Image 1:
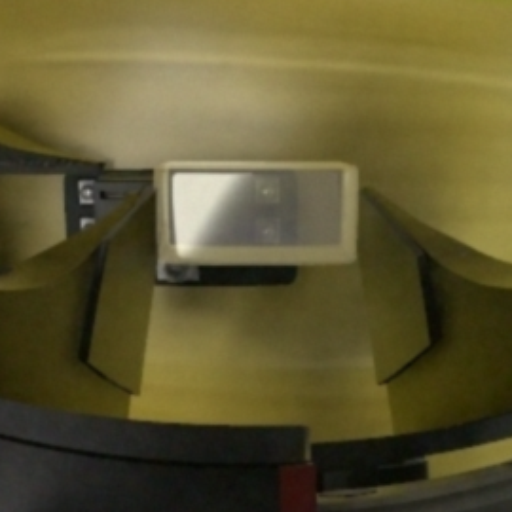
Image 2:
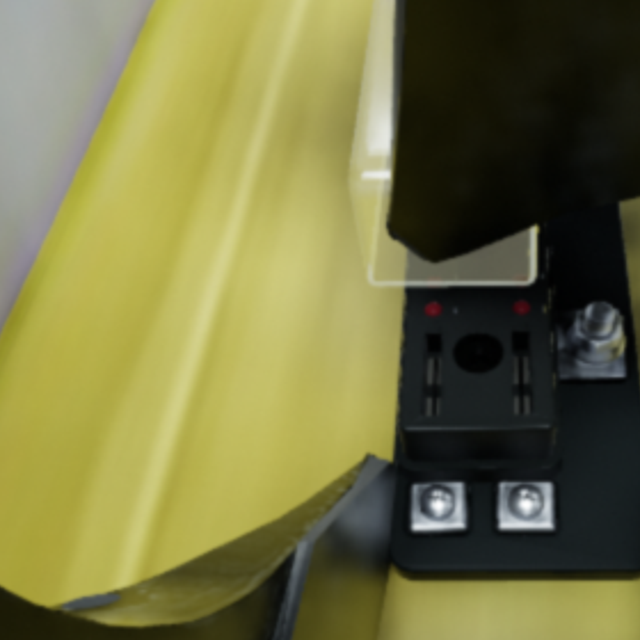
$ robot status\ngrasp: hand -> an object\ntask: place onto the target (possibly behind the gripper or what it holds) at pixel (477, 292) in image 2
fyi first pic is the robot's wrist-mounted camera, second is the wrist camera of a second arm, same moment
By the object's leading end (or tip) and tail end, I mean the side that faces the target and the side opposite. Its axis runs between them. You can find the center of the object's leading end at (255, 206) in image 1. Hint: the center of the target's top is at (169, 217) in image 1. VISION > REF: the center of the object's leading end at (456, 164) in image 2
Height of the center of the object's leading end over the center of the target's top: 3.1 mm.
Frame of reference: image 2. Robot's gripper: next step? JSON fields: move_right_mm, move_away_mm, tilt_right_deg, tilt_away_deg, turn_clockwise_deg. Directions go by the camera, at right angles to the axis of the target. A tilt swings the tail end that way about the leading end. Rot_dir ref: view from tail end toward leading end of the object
{"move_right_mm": 2.6, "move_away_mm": -32.9, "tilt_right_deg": 0, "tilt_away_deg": 0, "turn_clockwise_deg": -1}
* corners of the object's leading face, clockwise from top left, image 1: (165, 161), (345, 161), (343, 247), (166, 247)
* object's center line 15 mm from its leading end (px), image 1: (255, 212)
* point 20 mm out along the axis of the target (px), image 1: (159, 226)
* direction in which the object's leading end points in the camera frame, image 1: [0.01, -0.02, 1.00]
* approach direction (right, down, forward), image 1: [0.00, -0.01, 1.00]
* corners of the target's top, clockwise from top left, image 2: (411, 182), (545, 178), (559, 428), (394, 430)
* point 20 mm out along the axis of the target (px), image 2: (473, 216)
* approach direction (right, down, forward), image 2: [0.05, 0.50, 0.87]
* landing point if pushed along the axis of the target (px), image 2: (457, 176)
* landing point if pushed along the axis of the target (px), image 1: (255, 204)
